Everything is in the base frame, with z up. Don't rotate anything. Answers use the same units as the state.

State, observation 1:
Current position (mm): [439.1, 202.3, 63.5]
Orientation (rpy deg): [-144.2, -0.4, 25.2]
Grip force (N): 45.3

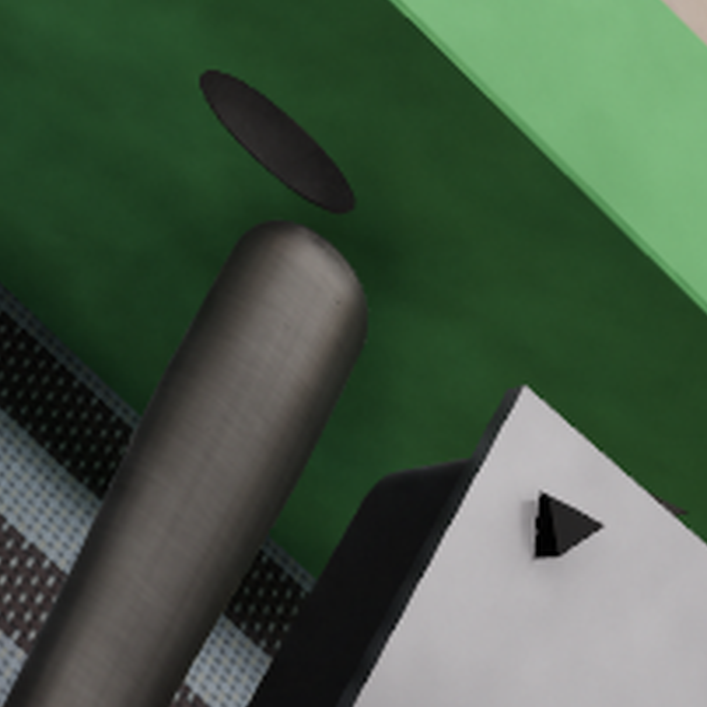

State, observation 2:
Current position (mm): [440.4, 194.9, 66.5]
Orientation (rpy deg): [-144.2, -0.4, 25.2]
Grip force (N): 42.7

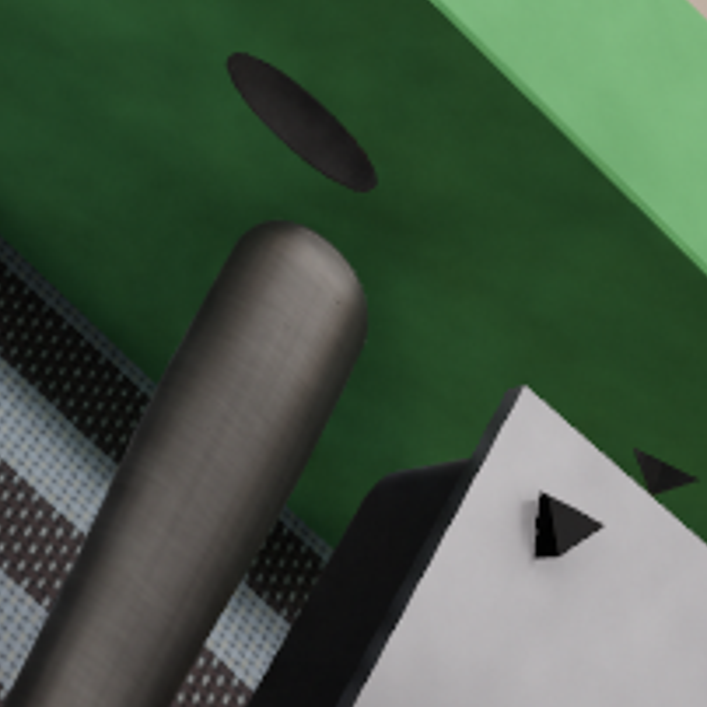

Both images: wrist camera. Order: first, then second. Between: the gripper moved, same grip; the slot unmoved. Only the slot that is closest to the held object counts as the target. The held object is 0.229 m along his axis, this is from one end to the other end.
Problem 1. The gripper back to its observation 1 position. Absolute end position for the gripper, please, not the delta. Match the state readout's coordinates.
[439.1, 202.3, 63.5]

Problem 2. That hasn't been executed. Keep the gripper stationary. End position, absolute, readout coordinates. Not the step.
[440.4, 194.9, 66.5]

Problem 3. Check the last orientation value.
[-144.2, -0.4, 25.2]
